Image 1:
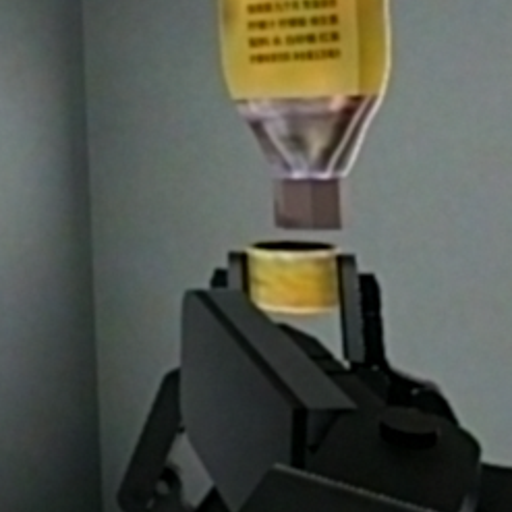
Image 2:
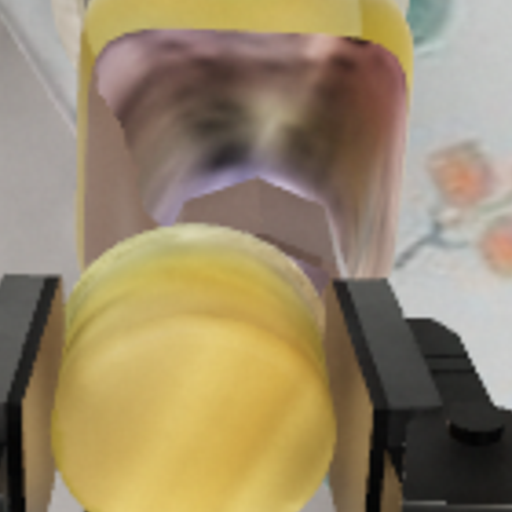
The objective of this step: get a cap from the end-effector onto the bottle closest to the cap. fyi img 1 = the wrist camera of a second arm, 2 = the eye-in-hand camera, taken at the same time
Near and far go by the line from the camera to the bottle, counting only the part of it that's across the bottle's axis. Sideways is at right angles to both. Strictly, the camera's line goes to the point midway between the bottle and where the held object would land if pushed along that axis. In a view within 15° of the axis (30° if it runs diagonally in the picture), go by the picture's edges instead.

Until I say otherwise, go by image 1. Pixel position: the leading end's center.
(291, 246)
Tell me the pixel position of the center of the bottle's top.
(313, 227)
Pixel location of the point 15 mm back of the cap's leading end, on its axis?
(294, 285)
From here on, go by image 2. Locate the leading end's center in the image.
(193, 344)
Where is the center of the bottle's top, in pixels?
(255, 329)
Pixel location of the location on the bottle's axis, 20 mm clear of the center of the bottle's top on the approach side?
(261, 412)
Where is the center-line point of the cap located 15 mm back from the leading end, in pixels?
(193, 411)
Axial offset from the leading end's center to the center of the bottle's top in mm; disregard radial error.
7.1 mm
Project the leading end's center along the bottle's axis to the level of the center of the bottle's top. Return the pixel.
(193, 316)
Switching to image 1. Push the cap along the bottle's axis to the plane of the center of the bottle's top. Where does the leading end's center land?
(290, 227)
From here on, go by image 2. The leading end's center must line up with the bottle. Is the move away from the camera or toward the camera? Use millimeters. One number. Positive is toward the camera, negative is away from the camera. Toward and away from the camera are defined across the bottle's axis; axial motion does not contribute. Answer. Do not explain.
-2.1
